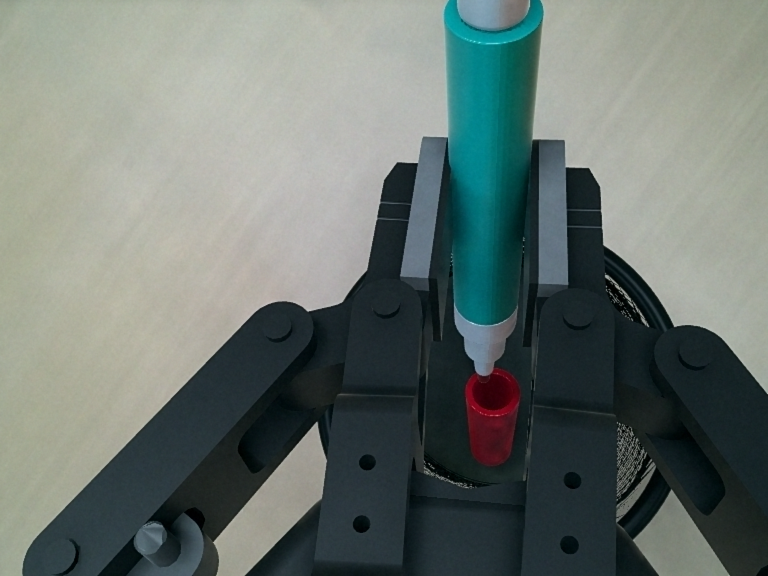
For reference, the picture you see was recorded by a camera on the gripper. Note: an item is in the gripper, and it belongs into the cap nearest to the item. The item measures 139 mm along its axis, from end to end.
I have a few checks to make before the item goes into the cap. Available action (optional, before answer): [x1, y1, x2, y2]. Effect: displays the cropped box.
[420, 310, 560, 450]
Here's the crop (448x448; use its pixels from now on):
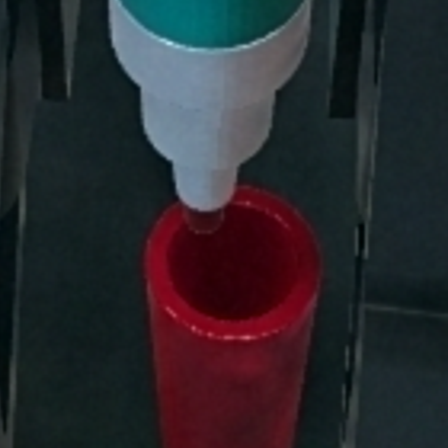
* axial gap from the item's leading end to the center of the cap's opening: 11.1 mm
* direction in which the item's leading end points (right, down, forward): [0.09, 0.56, 0.83]

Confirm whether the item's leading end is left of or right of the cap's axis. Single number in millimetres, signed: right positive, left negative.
-2.8

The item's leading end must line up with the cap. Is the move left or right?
right

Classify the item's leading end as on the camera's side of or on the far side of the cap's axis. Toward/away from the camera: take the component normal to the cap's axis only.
camera's side

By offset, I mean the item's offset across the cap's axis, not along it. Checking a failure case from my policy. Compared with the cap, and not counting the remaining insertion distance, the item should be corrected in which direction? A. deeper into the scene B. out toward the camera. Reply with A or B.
A
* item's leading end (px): (204, 222)
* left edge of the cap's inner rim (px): (167, 258)
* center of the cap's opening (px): (232, 260)
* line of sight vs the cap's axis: 27°
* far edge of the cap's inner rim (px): (234, 203)

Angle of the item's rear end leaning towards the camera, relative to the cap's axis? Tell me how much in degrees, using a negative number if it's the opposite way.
1

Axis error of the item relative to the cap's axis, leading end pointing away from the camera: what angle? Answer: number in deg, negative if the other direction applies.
1
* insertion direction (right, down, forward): [0.10, 0.57, 0.82]
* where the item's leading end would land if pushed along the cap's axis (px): (203, 276)
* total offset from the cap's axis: 3.3 mm
